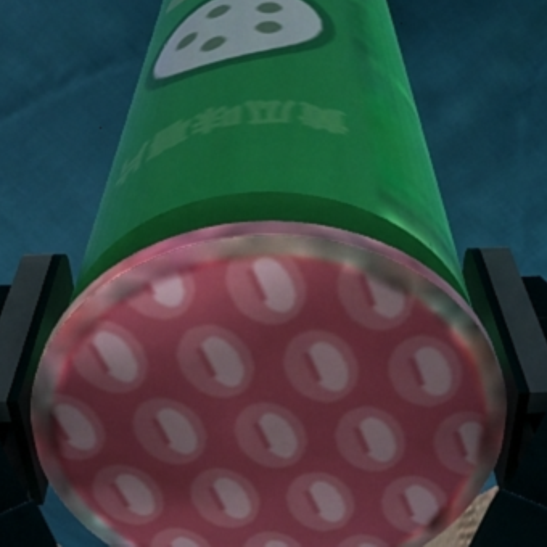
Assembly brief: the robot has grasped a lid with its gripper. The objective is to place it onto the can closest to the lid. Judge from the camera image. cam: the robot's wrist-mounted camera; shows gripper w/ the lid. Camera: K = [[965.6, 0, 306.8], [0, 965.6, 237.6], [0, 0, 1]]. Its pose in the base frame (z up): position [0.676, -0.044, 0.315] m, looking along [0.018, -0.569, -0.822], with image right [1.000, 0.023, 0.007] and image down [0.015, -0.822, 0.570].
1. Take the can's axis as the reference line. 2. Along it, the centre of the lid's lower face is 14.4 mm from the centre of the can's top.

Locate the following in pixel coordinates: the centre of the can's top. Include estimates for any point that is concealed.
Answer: (271, 367)
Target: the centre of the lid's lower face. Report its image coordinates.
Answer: (270, 417)
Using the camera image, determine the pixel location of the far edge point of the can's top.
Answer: (266, 505)
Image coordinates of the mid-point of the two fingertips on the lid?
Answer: (269, 289)
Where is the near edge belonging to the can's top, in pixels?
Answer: (277, 190)
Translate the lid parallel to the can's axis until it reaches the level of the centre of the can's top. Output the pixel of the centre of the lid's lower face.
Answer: (272, 354)
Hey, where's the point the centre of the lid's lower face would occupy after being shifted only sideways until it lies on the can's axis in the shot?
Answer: (269, 431)
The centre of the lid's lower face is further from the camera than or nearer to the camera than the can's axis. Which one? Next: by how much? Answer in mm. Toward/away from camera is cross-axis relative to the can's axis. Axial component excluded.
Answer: nearer, 3 mm
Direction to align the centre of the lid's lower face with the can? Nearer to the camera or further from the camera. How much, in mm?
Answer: further, 3 mm
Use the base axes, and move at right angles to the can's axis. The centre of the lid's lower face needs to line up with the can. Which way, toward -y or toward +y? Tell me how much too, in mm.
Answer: -y, 3 mm
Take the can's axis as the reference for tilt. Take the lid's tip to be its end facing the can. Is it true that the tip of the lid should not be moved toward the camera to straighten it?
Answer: No
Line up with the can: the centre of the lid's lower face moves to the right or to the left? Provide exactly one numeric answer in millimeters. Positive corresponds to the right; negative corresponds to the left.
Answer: 0
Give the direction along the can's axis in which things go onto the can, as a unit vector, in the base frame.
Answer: [0.00, 0.00, -1.00]
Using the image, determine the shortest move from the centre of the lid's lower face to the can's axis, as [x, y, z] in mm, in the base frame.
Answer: [-0.2, -2.9, 0.0]
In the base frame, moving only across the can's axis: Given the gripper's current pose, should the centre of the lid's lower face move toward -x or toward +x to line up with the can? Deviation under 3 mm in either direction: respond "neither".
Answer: neither
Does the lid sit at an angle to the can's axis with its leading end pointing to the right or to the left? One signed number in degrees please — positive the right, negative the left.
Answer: -1
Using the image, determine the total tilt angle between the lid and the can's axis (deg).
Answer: 3°
